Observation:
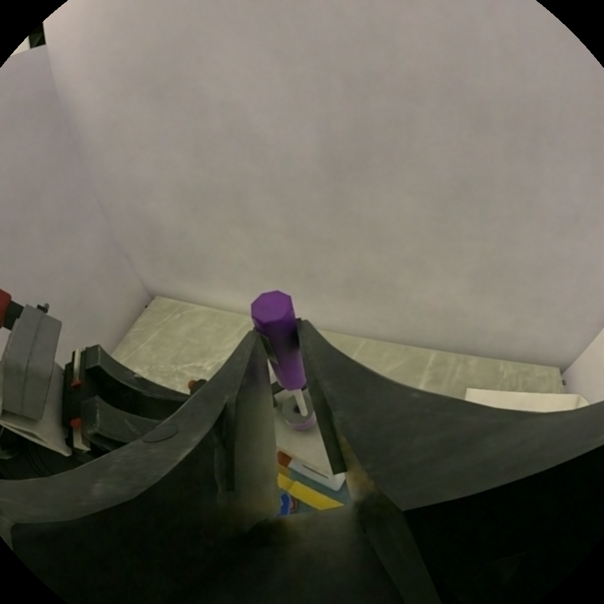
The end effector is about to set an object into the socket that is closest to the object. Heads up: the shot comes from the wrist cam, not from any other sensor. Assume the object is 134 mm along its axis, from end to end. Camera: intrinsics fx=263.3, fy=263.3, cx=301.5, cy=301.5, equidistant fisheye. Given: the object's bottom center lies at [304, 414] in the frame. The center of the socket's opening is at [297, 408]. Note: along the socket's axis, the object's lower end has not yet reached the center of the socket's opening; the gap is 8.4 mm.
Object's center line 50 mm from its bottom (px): [297, 391]
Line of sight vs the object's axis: 19 deg
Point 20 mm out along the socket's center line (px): [294, 399]
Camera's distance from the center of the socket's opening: 23.2 cm
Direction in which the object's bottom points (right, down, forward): [0.11, 0.67, 0.73]
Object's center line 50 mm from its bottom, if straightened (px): [295, 388]
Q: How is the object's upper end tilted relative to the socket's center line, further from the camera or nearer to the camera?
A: Nearer
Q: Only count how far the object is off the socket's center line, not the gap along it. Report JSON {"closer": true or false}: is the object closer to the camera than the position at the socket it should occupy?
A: {"closer": true}
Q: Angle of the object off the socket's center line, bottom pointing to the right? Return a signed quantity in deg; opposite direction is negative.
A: 0
